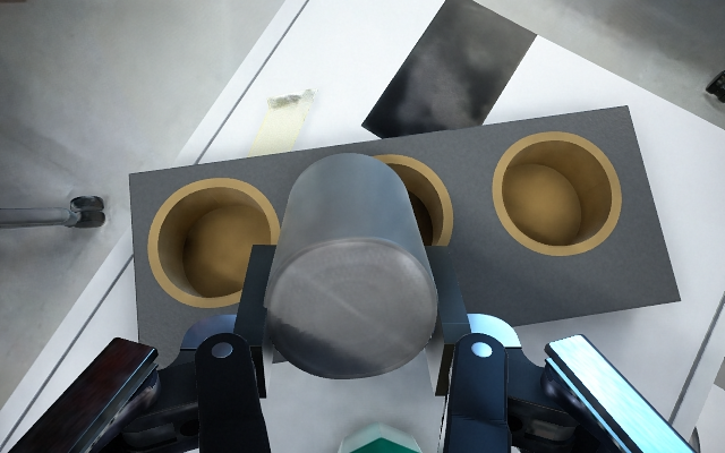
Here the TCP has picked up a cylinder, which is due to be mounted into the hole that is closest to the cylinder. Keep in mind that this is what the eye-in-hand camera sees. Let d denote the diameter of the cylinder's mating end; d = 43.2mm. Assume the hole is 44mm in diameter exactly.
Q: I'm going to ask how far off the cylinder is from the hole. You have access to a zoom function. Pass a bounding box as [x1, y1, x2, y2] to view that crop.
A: [140, 0, 530, 390]
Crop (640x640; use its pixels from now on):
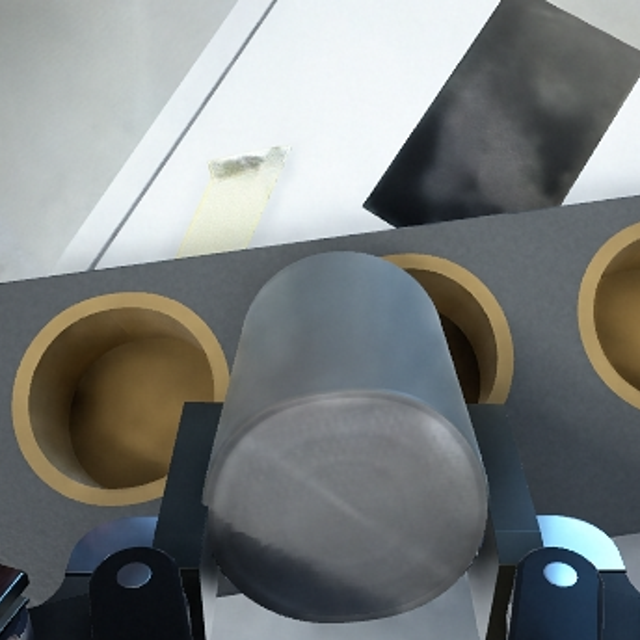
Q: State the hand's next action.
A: Tilt the cylinder's upper end 39 degrees up in the image, pivoting on its bottom. Move the cylinder 14.9 mm right and 3.3 mm up in the image. Then slide it straight in.
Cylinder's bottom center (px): (342,345)
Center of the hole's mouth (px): (406,355)
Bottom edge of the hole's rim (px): (407,447)
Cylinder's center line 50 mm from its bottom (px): (345,474)
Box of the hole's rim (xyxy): [314, 268, 497, 446]
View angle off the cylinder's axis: 25 degrees
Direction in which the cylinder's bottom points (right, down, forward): [-0.03, -0.45, 0.89]
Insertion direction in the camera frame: [-0.01, 0.21, 0.98]
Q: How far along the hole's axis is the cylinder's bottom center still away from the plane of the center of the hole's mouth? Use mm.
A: Hard to tell when looking along the axis: roughly 3 to 25 mm. A side view would help.
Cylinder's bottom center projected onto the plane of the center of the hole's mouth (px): (344,368)
